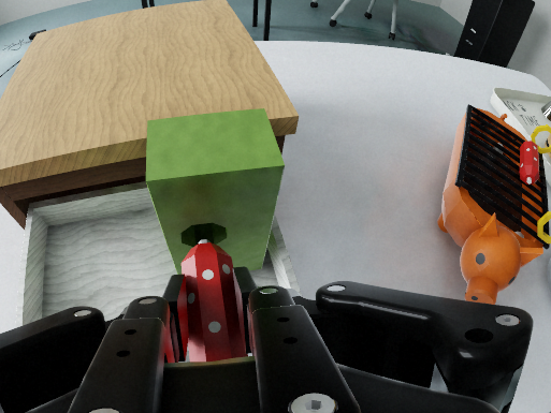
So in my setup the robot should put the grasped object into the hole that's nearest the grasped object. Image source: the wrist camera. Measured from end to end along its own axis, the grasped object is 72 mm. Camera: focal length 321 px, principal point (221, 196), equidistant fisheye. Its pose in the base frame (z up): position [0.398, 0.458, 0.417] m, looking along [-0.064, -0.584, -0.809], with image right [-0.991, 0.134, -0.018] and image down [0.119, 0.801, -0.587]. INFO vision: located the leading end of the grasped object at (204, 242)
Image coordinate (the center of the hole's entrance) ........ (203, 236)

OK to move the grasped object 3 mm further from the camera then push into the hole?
Not yet. Tilt the grasped object's back end 3° further from the camera, pivoting on its leading end. Then make that move, and guide it straight in.
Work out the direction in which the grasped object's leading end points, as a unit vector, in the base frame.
[0.00, -1.00, -0.05]
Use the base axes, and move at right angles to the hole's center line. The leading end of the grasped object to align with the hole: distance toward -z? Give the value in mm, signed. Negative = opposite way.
3
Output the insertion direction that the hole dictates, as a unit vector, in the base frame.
[0.00, -1.00, 0.00]
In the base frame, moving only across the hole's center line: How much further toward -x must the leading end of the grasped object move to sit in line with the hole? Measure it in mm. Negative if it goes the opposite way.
0
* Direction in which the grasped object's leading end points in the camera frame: [-0.13, -0.77, 0.62]
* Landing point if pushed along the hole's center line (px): (203, 232)
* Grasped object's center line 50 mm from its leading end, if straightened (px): (218, 349)
